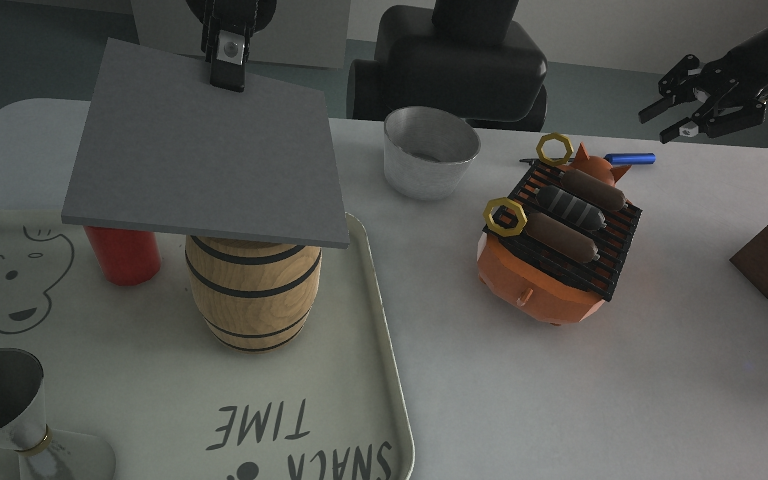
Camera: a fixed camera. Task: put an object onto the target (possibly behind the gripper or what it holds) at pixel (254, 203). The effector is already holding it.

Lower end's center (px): (224, 145)
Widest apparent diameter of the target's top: 129 px
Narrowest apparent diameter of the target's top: 85 px
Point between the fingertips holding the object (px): (224, 93)
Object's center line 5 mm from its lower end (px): (225, 139)
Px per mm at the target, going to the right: 1.6
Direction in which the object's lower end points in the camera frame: [-0.41, 0.57, 0.71]
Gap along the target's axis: 27.8 mm
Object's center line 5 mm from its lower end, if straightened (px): (223, 138)
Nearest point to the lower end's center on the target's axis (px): (252, 168)
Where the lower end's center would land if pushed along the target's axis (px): (227, 180)
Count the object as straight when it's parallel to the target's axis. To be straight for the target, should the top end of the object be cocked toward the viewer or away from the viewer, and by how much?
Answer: Away from the viewer, 8°
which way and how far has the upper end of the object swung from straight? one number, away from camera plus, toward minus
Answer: -8°
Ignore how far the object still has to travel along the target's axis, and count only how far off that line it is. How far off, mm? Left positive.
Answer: 15.4 mm
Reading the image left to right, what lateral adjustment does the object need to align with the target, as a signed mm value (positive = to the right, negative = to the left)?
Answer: +15.4 mm
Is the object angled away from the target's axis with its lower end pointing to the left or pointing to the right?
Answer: Left
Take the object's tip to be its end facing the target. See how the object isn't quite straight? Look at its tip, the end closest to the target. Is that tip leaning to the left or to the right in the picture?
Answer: Left
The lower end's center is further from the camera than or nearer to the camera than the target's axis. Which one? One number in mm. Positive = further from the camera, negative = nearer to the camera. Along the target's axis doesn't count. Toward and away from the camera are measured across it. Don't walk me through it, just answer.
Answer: 23.2
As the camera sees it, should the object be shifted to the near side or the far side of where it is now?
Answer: the near side
